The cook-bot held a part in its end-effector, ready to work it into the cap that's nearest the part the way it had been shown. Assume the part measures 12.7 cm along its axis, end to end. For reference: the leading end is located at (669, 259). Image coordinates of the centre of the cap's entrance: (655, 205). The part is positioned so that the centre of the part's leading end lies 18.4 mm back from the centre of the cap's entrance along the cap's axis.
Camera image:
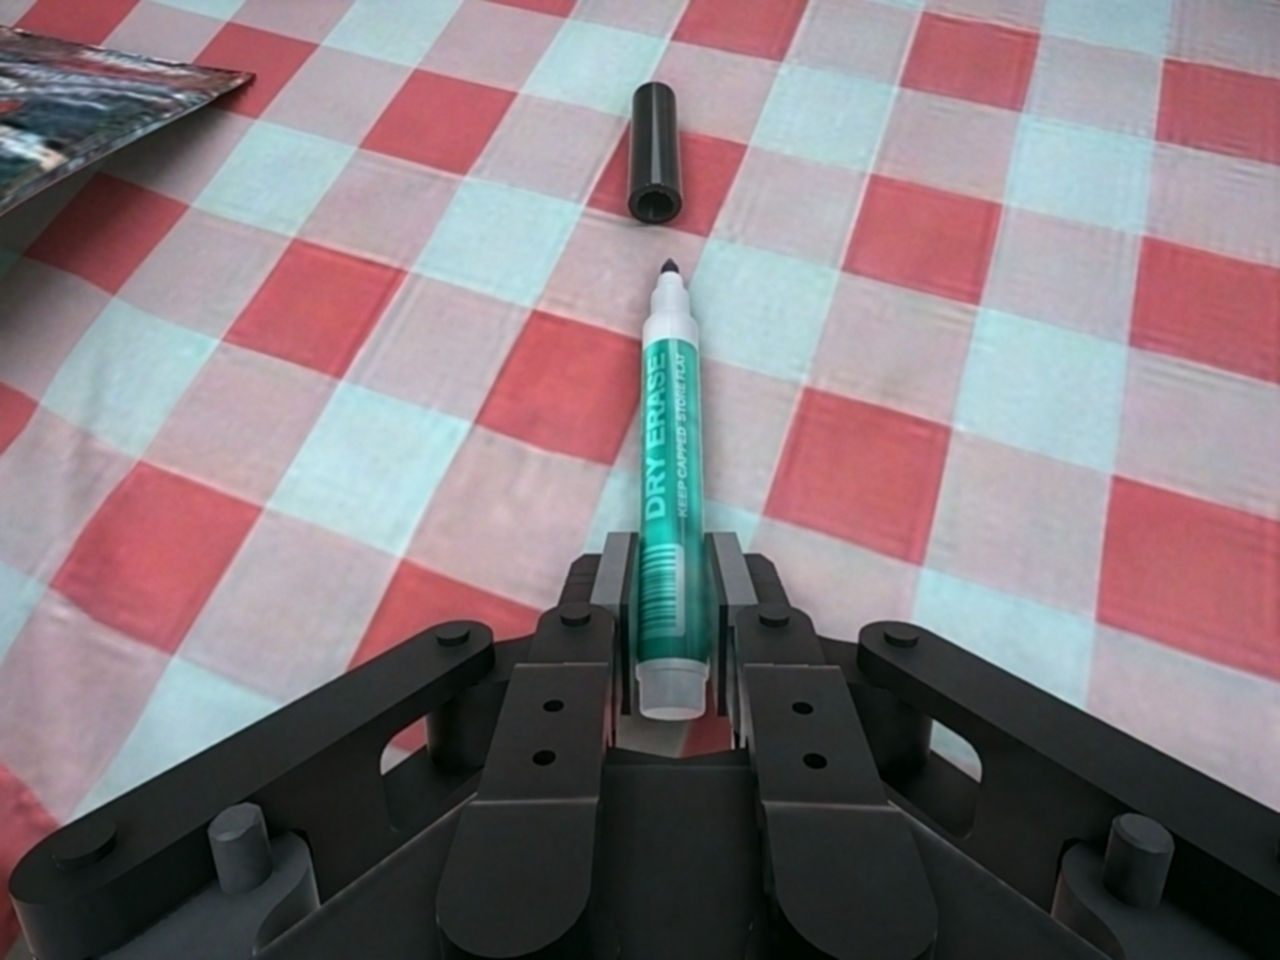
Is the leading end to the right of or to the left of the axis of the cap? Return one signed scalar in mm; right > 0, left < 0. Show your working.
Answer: Leading end at (669, 259), cap at (655, 205)
Gap along the axis ≈ 18.4 mm
Pushed straight in, it lands at (668, 210)
Its miss has a component of 13.9 px right
Scale that way ≈ 3.36 px/mm
Offset = 13.9 / 3.36 = 4.1 mm
Final answer: +4.1
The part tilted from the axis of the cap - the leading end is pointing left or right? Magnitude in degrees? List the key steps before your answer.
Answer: Leading end at (669, 259)
50 mm back along its center line: (670, 399)
If it were straight, that would be at (672, 412)
The difference has a component of 1.9 px left
At about 3.88 px/mm, that's 1.9 / 3.88 = 0.5 mm
Its tail end leans asin(0.5 / 50) = 1° that way, so its leading end points right
Final answer: right, 1 degree
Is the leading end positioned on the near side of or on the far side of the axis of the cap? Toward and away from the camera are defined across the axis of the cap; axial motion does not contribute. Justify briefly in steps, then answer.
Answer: Leading end at (669, 259), cap at (655, 205)
Gap along the axis ≈ 18.4 mm
Pushed straight in, it lands at (668, 210)
Its miss has a component of 5.5 px to the far side
Scale that way ≈ 2.5 px/mm
Offset = 5.5 / 2.5 = 2.2 mm
Final answer: far side
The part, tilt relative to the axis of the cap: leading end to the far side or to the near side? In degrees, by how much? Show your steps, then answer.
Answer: If it were straight, the part would be seen about 50° from end-on
It's seen about 42° from end-on
Its tail end leans 50 - 42 = 8° to the near side, so its leading end points to the far side
Final answer: far side, 8 degrees
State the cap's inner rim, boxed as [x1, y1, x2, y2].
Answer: [636, 191, 673, 219]
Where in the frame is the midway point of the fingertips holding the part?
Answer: (671, 586)
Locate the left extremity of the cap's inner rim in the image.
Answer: (636, 206)
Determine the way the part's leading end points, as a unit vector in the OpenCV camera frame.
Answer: [0.02, -0.86, 0.50]
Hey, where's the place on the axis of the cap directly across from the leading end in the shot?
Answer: (655, 254)
